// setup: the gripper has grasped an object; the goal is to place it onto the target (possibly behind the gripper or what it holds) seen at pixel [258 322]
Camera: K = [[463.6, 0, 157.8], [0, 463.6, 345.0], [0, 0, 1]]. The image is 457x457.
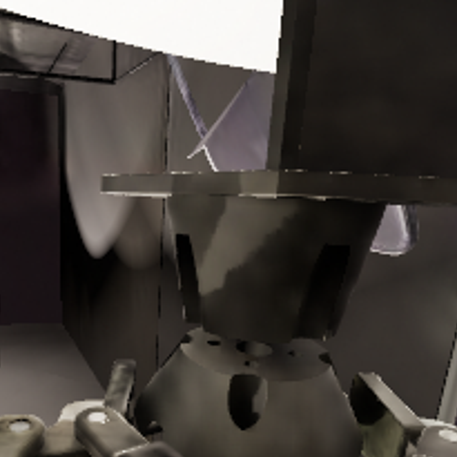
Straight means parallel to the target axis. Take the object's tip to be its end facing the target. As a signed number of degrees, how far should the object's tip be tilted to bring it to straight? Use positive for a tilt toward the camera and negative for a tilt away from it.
-5°

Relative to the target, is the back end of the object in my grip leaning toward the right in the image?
No
